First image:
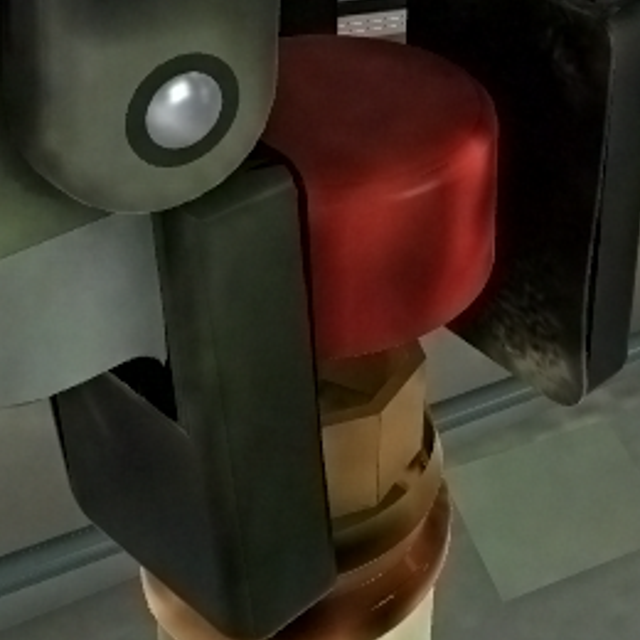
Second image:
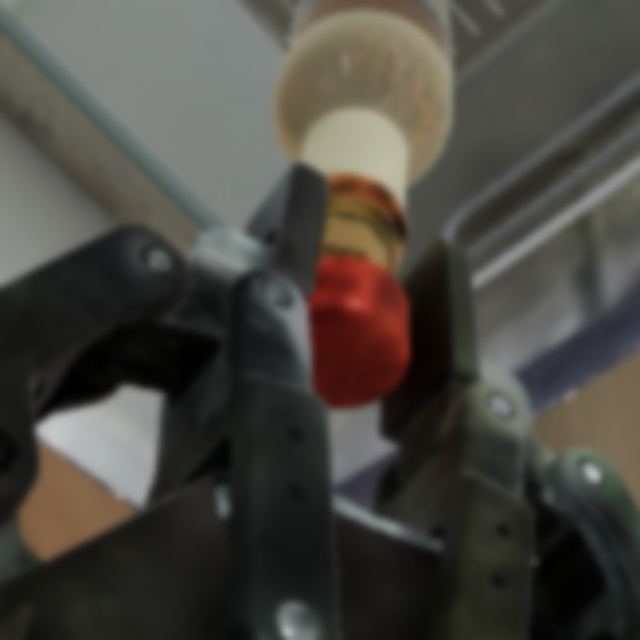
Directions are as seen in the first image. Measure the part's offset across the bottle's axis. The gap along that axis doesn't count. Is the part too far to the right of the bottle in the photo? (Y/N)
Y
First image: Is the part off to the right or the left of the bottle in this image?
The right
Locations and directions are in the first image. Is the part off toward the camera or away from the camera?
toward the camera
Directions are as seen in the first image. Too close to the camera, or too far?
Too close.
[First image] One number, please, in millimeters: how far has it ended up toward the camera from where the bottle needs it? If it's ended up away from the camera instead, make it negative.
+3.2 mm
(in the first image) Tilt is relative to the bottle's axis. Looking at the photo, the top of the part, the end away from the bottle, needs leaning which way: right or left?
right
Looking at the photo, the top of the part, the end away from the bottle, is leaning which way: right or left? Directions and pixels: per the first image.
left
